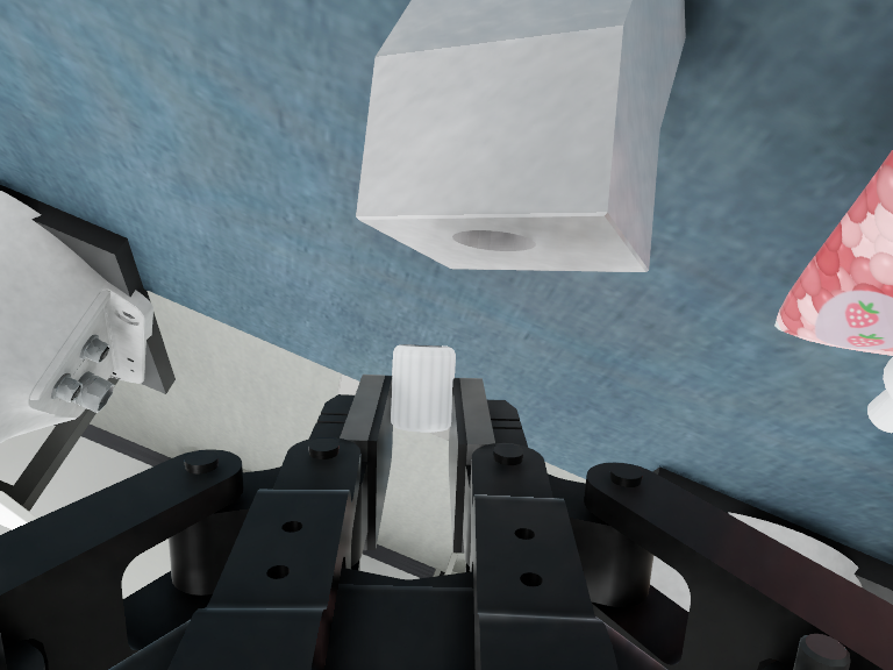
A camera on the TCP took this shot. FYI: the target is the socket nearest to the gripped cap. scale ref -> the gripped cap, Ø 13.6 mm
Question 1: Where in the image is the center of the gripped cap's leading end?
[424, 345]
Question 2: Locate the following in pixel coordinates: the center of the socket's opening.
[493, 241]
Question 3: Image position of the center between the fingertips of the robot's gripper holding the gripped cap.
[420, 429]
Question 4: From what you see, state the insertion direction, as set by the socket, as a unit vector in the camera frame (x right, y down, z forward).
[0.11, -0.99, 0.10]
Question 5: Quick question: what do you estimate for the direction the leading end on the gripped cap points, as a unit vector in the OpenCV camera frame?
[0.04, -1.00, -0.01]
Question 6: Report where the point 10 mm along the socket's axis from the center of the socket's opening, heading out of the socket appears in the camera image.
[489, 286]
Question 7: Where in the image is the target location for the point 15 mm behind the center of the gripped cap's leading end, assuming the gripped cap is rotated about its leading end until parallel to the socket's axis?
[417, 413]
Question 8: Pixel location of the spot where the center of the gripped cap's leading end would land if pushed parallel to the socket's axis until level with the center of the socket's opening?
[436, 238]
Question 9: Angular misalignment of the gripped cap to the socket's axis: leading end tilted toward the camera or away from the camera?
Toward
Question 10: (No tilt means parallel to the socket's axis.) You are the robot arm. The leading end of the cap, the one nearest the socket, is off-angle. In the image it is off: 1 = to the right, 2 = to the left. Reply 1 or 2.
2
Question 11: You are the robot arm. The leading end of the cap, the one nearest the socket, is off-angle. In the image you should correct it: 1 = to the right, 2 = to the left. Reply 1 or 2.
1
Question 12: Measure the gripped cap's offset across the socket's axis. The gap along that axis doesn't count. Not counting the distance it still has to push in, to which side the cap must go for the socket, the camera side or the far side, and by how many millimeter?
To the camera side, 2.9 mm.
